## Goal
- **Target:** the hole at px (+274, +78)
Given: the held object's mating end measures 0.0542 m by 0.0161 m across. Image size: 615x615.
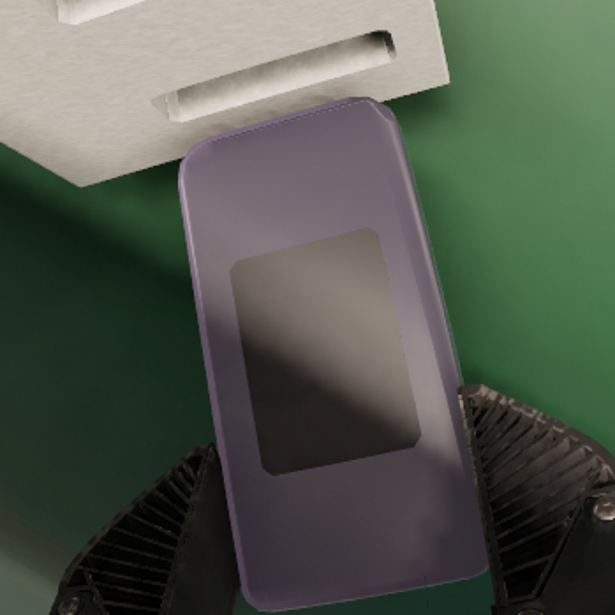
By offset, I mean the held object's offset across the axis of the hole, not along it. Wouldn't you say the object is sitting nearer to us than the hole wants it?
No

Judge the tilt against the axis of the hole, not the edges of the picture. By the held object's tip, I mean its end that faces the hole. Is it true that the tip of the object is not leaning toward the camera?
Yes

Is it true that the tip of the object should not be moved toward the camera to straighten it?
No
